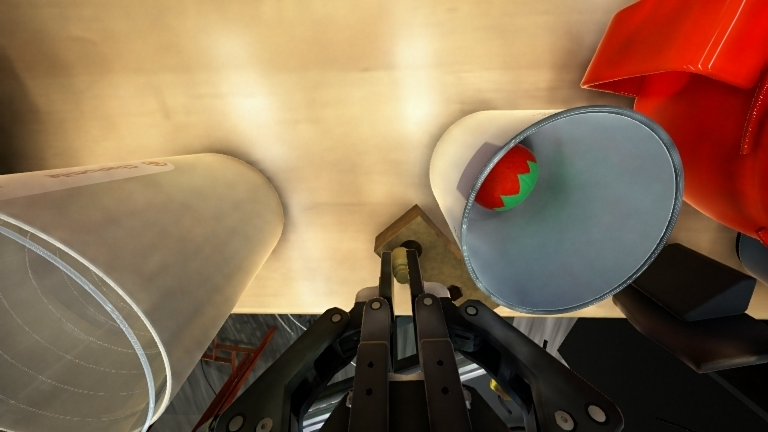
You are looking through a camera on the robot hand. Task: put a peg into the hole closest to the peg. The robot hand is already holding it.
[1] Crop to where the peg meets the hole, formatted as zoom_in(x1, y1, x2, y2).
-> zoom_in(340, 200, 440, 300)
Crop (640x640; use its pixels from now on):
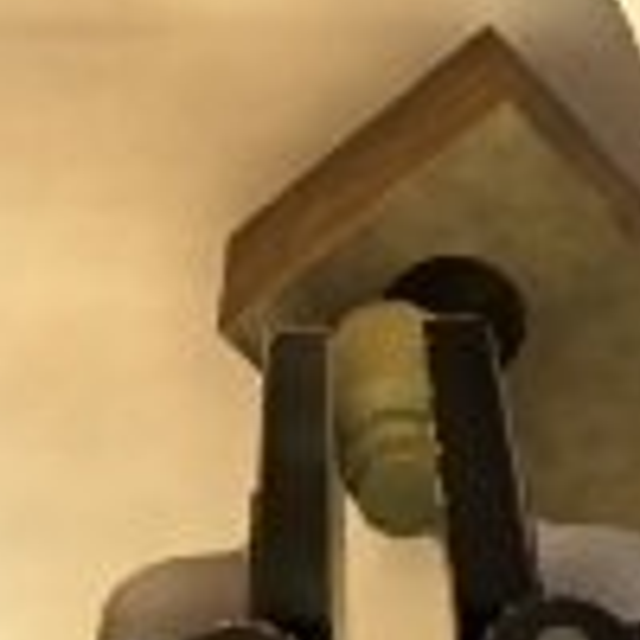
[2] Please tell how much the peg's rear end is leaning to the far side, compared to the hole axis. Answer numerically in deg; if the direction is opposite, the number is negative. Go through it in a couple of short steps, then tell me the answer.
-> Leading end at (390, 357)
20 mm back along its center line: (397, 464)
If it were straight, that would be at (399, 470)
The difference has a component of 6.2 px to the near side
At about 9.3 px/mm, that's 6.2 / 9.3 = 0.7 mm
Its rear end leans asin(0.7 / 20) = 2° that way, so its leading end points to the far side
Answer: -2
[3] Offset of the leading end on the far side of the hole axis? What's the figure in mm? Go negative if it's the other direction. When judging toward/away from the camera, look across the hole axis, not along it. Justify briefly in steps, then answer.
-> Leading end at (390, 357), hole at (452, 322)
Gap along the axis ≈ 2.2 mm
Pushed straight in, it lands at (390, 346)
Its miss has a component of 17.4 px to the far side
Scale that way ≈ 8.49 px/mm
Offset = 17.4 / 8.49 = 2.0 mm
Answer: 2.0
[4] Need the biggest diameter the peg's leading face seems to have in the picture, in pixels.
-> 131 px
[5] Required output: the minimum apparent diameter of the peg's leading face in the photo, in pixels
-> 116 px
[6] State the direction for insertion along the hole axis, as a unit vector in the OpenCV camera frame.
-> [0.02, -0.37, 0.93]
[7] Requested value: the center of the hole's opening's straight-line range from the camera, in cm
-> 17.3 cm
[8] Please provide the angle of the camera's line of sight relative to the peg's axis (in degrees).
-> 29°
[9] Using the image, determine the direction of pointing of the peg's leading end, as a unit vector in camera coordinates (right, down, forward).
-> [0.03, -0.34, 0.94]
